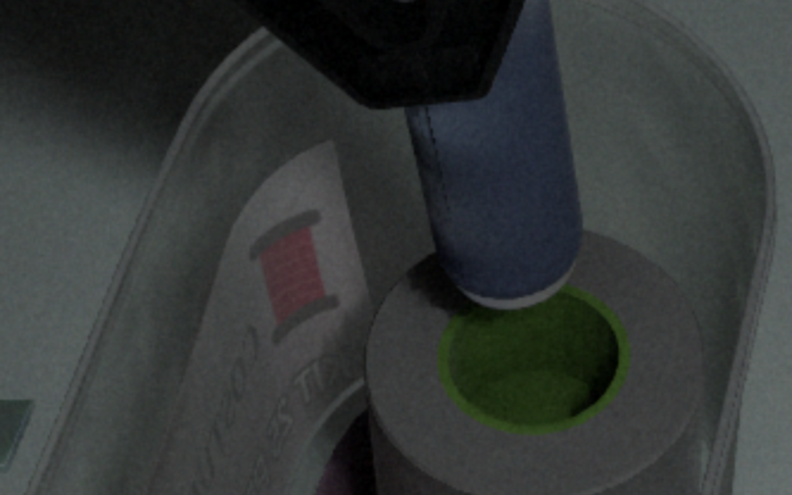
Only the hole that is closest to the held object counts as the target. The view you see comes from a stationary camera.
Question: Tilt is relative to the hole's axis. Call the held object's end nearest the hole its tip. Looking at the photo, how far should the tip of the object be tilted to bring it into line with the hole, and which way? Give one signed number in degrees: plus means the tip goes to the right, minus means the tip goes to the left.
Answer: -3°
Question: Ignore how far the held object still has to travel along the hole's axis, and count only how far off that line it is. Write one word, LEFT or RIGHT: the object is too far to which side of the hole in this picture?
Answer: LEFT
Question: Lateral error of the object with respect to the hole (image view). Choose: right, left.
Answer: Left
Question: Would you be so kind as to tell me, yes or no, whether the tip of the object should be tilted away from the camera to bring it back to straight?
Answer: No
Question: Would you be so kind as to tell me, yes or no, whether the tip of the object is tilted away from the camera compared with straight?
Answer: Yes
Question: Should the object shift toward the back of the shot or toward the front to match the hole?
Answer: Toward the front
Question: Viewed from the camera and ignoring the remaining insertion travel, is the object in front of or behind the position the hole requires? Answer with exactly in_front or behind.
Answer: behind
